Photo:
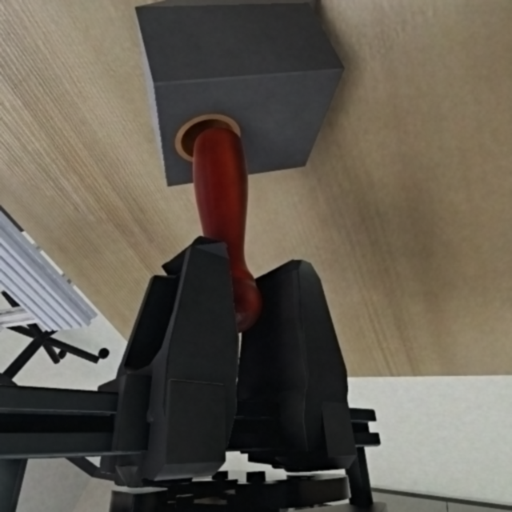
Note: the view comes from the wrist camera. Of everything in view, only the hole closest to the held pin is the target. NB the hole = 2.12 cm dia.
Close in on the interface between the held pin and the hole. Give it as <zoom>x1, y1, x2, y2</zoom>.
<zoom>100, 30, 360, 290</zoom>
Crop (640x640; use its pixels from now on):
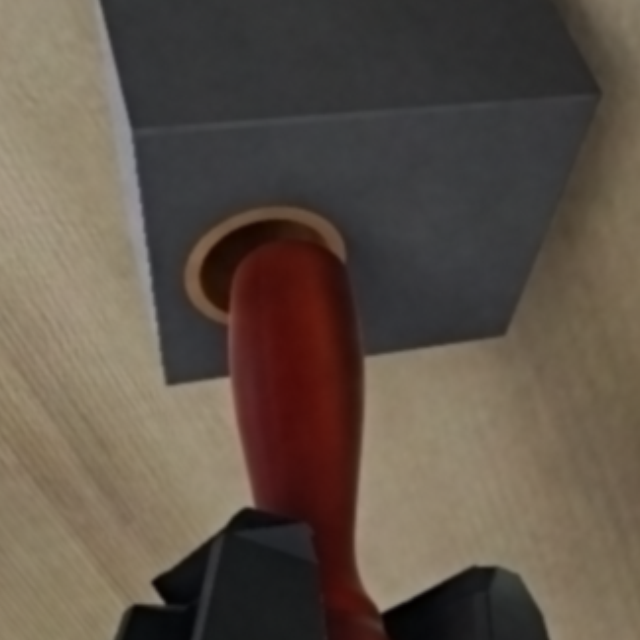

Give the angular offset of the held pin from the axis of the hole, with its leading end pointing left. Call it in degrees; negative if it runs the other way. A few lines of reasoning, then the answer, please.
Leading end at x=292, y=285
30 mm back along its center line: x=302, y=442
If it were straight, that would be at x=344, y=452
The difference has a component of 37.1 px left
At about 7.4 px/mm, that's 37.1 / 7.4 = 5.0 mm
Its back end leans asin(5.0 / 30) = 10° that way, so its leading end points right
Final answer: -10

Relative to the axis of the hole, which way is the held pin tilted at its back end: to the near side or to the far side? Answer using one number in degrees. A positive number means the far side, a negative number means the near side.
-9

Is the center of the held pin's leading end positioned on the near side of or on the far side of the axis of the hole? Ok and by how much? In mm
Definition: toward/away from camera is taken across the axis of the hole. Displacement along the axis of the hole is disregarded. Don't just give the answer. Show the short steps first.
Leading end at x=292, y=285, hole at x=266, y=271
Gap along the axis ≈ 7.1 mm
Pushed straight in, it lands at x=281, y=250
Its miss has a component of 16.4 px to the near side
Scale that way ≈ 4.59 px/mm
Offset = 16.4 / 4.59 = 3.6 mm
Final answer: 3.6 mm to the near side

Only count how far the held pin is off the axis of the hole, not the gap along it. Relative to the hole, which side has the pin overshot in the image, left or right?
Right
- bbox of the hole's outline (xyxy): [199, 219, 331, 317]
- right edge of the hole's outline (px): x=331, y=252
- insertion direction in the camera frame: [-0.28, -0.88, 0.38]
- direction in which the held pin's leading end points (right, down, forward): [-0.10, -0.85, 0.52]
